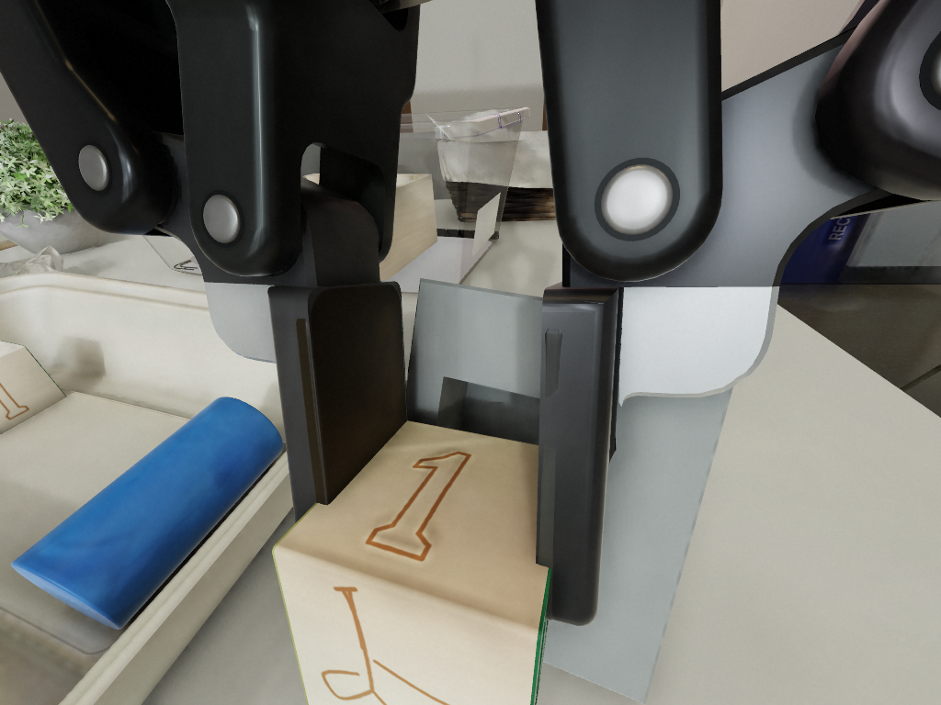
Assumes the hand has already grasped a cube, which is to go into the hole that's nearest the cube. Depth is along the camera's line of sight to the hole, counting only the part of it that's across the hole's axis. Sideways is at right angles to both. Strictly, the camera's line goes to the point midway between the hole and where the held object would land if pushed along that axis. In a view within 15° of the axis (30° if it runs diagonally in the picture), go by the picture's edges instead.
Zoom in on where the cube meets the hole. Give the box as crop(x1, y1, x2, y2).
crop(180, 165, 720, 705)
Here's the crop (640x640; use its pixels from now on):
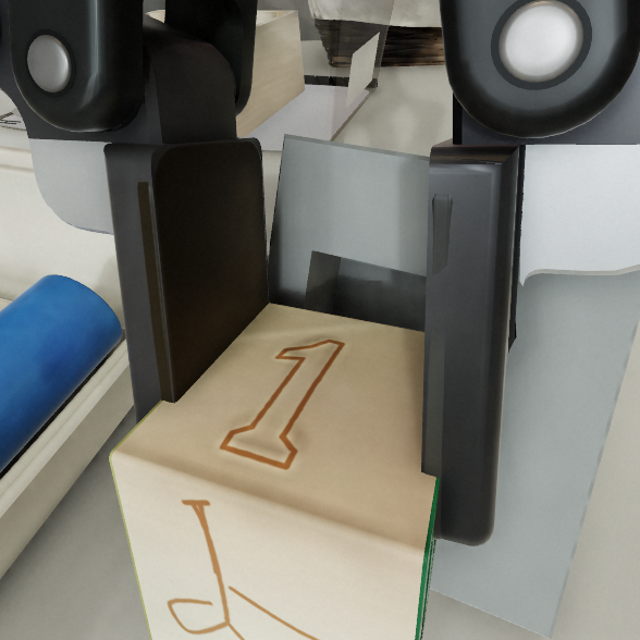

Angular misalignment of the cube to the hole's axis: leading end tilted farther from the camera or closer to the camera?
Closer

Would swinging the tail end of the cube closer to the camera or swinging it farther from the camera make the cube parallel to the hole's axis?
Closer

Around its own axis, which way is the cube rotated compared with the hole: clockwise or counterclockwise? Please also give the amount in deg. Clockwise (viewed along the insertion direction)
Counterclockwise, 4°

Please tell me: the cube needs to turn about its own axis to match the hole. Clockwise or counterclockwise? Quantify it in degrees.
Clockwise, 4°

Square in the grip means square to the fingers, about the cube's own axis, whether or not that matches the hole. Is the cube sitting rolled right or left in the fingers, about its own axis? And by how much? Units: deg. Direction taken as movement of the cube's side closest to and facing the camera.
Right, 3°

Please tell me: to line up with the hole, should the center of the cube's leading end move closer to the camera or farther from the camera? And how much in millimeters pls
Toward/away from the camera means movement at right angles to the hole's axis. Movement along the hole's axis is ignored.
Closer, 5.7 mm

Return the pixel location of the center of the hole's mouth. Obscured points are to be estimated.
[387, 363]

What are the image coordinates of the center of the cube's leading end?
[351, 400]

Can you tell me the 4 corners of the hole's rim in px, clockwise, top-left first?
[312, 250], [508, 295], [465, 483], [286, 420]

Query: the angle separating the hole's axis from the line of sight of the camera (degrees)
26°

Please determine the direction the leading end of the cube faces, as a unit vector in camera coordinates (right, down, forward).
[0.31, -0.34, 0.89]

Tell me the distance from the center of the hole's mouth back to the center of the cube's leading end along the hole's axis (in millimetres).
5.3 mm

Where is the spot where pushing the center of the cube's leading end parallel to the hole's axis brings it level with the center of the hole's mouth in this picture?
[361, 385]
